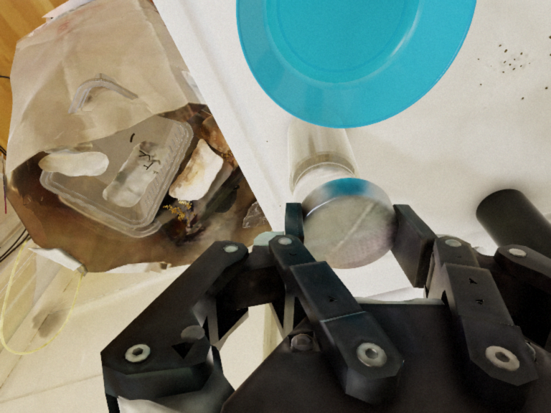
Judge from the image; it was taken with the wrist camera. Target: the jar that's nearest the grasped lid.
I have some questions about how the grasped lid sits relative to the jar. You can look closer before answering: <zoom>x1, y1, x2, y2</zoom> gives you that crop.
<zoom>270, 120, 480, 330</zoom>
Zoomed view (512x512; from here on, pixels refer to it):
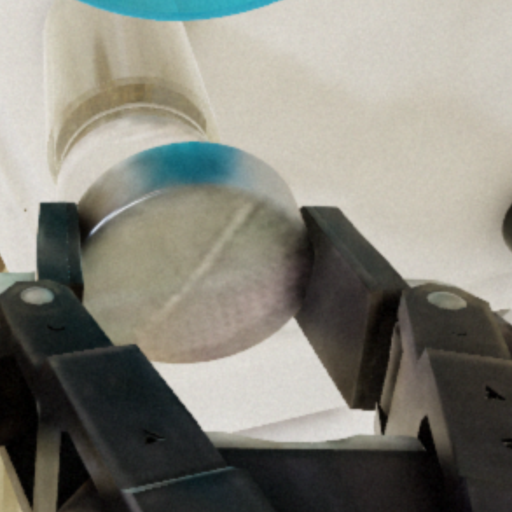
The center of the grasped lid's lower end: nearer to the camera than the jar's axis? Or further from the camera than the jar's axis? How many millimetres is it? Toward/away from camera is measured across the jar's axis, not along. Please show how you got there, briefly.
Leading end at [181, 235], jar at [141, 200]
Gap along the axis ≈ 26.2 mm
Pushed straight on, it lands at [164, 162]
Its miss has a component of 32.8 px nearer to the camera
Scale that way ≈ 3.63 px/mm
Offset = 32.8 / 3.63 = 9.0 mm
So: nearer, 9.0 mm
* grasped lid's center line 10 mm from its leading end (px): [188, 268]
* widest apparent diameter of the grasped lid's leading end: 231 px
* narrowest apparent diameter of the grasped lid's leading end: 174 px
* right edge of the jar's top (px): [226, 183]
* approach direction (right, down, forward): [0.01, -0.59, 0.80]
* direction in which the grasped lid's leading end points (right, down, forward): [0.02, -0.61, 0.79]
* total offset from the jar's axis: 11.2 mm
